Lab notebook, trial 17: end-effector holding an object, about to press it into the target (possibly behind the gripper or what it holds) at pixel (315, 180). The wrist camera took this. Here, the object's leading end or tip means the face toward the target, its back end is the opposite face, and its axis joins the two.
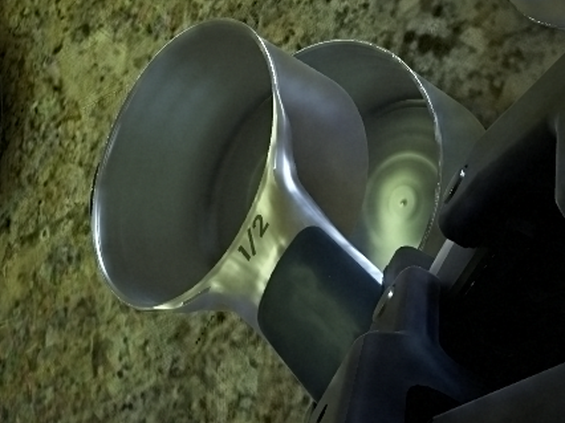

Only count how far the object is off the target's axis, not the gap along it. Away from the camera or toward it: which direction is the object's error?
Toward the camera.

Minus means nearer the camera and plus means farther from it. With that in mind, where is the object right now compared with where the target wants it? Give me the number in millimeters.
-4 mm

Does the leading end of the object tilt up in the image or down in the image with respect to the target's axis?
down

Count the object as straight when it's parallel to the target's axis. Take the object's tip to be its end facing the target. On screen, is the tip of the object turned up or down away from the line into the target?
down

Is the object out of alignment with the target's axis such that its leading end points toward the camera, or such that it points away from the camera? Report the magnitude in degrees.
7 degrees toward

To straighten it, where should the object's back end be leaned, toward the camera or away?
It should be leaned toward the camera.
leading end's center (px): (282, 190)
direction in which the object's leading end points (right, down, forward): [0.64, 0.30, 0.70]
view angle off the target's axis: 42 degrees
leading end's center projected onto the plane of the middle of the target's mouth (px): (322, 199)
